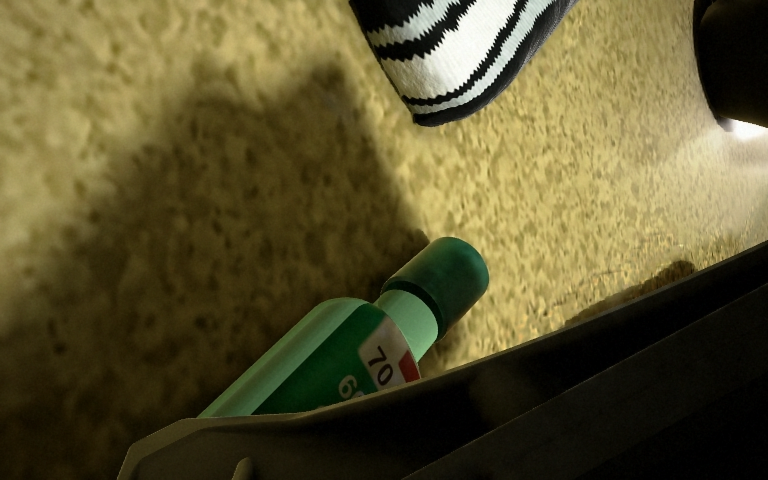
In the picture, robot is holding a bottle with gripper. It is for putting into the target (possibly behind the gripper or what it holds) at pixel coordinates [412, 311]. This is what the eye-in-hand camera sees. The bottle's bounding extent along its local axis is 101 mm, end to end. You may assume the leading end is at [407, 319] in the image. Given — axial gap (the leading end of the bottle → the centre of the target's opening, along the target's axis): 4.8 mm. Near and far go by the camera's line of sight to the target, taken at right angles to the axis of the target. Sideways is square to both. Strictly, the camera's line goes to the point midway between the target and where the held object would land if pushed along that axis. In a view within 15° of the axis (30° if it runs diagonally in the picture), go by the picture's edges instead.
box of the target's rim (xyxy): [383, 280, 442, 341]
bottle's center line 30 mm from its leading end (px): [344, 389]
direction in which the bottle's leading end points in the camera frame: [0.53, -0.49, 0.69]
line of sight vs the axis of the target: 50°
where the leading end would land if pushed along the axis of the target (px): [416, 309]

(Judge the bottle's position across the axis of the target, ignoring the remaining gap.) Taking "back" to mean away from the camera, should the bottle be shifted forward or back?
back

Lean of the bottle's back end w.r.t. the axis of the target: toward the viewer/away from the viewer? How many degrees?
toward, 1°

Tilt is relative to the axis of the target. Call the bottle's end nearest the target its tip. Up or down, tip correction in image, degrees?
Down 3°

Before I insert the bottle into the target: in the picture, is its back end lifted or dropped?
Dropped
